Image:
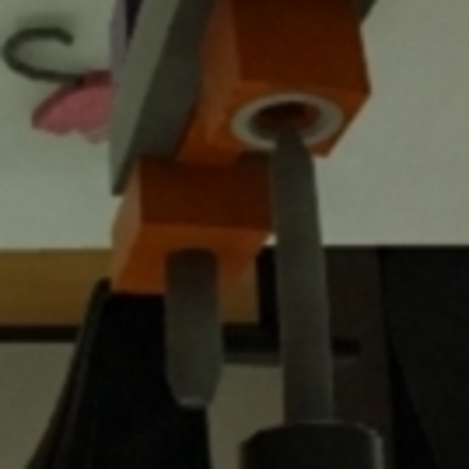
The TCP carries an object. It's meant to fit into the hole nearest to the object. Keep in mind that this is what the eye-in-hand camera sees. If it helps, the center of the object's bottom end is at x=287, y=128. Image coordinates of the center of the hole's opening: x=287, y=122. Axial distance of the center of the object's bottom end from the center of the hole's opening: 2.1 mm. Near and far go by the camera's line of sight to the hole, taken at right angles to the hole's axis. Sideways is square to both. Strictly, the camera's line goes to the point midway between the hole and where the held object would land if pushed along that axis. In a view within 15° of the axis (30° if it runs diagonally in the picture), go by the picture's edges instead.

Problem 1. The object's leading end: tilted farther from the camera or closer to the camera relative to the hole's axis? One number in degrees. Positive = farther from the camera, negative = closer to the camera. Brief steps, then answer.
If it were straight, the object would be seen about 61° from end-on
It's seen about 62° from end-on
Its back end leans 62 - 61 = 1° farther from the camera, so its leading end points closer to the camera
So: -1
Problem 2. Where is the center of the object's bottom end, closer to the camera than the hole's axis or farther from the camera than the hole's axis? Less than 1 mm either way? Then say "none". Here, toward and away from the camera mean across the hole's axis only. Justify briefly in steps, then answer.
Leading end at x=287, y=128, hole at x=287, y=122
Gap along the axis ≈ 2.1 mm
Pushed straight in, it lands at x=286, y=114
Its miss has a component of 7.9 px closer to the camera
Scale that way ≈ 3.69 px/mm
Offset = 7.9 / 3.69 = 2.1 mm
So: Closer
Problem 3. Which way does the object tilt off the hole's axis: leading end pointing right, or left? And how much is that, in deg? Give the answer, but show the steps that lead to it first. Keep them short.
Leading end at x=287, y=128
30 mm back along its center line: x=305, y=351
If it were straight, that would be at x=306, y=351
The difference has a component of 1.1 px left
At about 8.21 px/mm, that's 1.1 / 8.21 = 0.1 mm
Its back end leans asin(0.1 / 30) = 0° that way
So: 0°
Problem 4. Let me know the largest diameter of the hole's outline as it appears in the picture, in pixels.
75 px
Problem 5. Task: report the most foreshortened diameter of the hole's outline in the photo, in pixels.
36 px
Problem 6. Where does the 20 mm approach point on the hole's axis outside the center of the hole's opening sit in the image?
x=300, y=263
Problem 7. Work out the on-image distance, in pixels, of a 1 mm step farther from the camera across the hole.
3.6
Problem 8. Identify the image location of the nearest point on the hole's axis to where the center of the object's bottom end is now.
x=288, y=136
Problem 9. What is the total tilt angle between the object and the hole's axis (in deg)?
1°
